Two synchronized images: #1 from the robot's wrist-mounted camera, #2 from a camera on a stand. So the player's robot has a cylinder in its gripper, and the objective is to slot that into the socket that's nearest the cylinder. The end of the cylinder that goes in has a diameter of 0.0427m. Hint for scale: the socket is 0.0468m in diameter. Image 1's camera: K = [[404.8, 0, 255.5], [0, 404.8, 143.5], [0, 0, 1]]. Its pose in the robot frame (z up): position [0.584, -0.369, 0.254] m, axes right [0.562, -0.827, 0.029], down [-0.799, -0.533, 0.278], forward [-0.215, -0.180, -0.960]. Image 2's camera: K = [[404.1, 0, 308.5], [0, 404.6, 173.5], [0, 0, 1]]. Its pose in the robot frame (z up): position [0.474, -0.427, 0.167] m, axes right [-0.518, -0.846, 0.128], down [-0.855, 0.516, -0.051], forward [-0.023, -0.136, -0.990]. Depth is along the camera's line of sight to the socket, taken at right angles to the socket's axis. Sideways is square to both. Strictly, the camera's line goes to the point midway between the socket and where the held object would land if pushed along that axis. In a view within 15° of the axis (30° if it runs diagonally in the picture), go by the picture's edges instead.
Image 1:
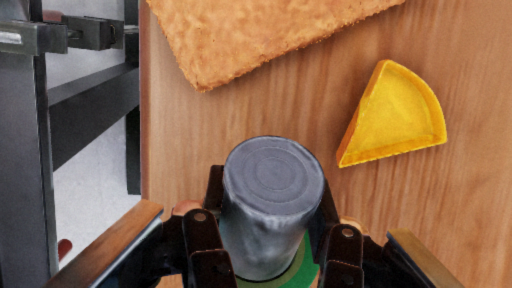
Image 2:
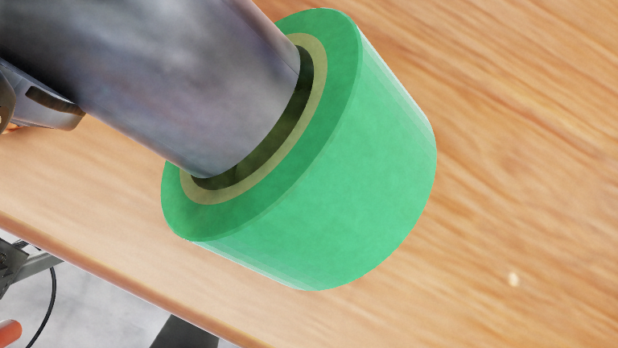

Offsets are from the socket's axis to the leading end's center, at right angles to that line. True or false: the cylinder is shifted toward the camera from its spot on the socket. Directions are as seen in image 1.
True
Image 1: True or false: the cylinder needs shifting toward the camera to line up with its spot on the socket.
False
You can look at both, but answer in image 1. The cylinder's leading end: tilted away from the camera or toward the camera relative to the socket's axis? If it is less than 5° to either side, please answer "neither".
neither
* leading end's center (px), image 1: (255, 241)
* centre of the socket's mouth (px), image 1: (255, 240)
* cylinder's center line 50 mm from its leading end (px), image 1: (270, 188)
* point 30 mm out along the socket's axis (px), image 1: (263, 213)
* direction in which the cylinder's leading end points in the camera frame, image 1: [-0.13, 0.64, 0.75]
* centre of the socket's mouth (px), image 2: (245, 113)
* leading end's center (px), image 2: (238, 106)
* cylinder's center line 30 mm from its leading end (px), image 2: (135, 25)
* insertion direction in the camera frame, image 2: [0.61, 0.47, 0.63]
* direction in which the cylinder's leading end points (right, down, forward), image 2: [0.63, 0.48, 0.61]
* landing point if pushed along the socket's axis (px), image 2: (249, 115)
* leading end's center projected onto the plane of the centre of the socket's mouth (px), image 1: (254, 244)
